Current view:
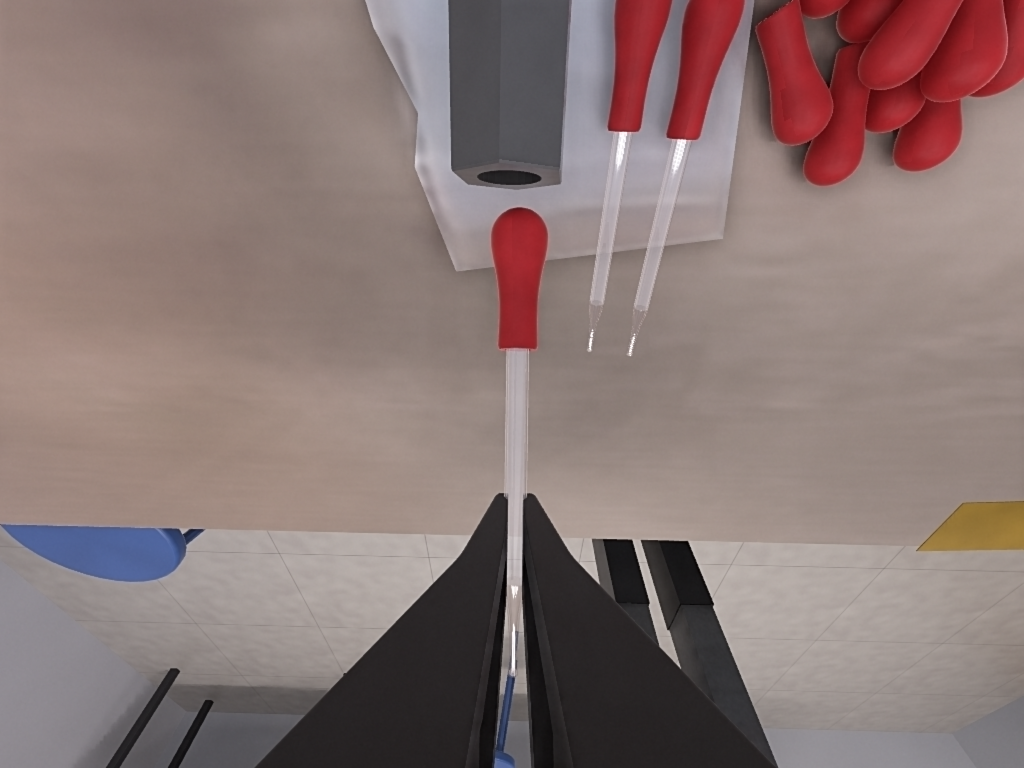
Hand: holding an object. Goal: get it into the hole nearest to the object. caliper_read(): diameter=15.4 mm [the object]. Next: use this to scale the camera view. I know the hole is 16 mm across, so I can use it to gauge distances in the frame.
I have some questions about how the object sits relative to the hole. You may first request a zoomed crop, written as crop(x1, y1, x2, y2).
crop(340, 140, 660, 460)
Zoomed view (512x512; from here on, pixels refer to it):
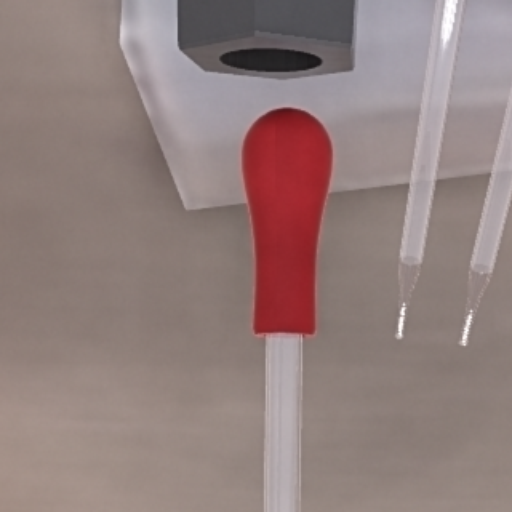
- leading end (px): (287, 112)
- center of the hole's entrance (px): (271, 61)
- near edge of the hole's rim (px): (270, 48)
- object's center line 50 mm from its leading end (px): (283, 410)
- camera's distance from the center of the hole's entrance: 10.9 cm
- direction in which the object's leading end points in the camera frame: [0.02, -1.00, 0.02]
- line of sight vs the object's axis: 64 degrees
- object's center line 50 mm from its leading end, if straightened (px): (279, 397)
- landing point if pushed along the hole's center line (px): (289, 70)
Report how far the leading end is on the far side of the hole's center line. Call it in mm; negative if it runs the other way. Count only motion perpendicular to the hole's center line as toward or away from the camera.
6.0
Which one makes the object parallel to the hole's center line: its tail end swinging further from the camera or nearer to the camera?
further
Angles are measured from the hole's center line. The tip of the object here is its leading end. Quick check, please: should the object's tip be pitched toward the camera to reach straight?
Yes
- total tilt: 18 degrees
